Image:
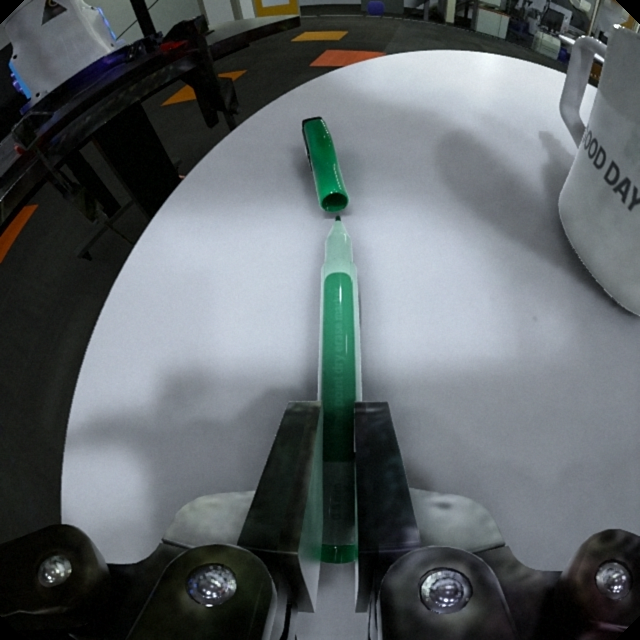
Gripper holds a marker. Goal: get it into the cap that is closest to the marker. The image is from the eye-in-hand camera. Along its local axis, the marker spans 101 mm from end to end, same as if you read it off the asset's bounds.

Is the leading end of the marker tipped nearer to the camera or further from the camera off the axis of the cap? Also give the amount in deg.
further, 8 degrees
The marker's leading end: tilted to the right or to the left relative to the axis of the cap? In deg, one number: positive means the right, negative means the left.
9
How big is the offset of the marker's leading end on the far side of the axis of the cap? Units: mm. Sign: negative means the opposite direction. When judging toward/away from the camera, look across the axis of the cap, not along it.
3
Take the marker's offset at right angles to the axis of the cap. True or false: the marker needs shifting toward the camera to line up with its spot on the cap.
True
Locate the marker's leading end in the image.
(337, 214)
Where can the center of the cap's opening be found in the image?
(334, 202)
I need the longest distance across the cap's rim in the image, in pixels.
26 px
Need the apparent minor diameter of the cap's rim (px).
18 px
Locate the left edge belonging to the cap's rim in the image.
(322, 205)
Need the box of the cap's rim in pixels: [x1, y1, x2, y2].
[321, 193, 347, 211]
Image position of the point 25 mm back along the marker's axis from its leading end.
(339, 269)
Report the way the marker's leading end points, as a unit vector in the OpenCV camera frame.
[0.02, -0.87, 0.49]
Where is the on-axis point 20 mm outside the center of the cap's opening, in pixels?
(346, 247)
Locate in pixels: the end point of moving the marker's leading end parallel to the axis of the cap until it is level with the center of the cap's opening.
(336, 208)
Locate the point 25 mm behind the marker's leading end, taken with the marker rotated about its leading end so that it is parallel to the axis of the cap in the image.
(353, 273)
